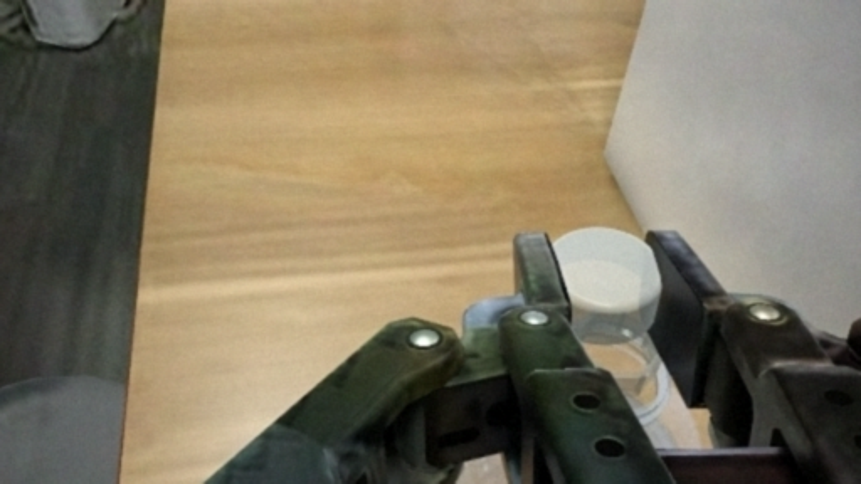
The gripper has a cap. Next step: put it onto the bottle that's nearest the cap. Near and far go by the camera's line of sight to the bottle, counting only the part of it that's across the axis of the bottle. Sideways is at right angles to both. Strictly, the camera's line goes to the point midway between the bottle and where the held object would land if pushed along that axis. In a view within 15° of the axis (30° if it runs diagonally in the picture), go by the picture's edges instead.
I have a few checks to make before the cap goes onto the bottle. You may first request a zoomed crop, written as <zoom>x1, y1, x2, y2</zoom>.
<zoom>520, 224, 780, 484</zoom>
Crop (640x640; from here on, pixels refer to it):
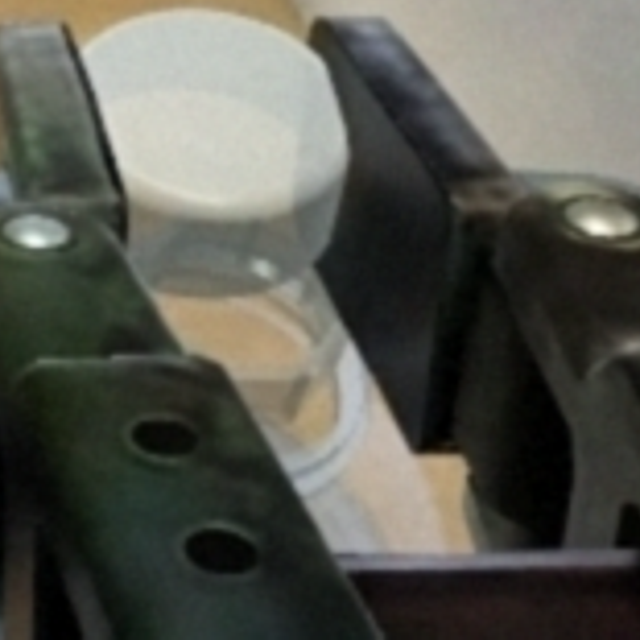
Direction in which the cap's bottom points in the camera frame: [0.04, 0.73, 0.68]
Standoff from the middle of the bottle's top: 0.68 cm
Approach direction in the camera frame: [-0.05, 0.69, 0.72]
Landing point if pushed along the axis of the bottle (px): (176, 235)
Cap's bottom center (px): (191, 189)

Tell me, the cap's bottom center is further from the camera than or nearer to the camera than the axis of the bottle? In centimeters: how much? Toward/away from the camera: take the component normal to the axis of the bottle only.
Further, 0.33 cm

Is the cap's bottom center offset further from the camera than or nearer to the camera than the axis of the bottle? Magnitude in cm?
Further, 0.33 cm
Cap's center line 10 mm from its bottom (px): (205, 110)
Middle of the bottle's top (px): (244, 290)
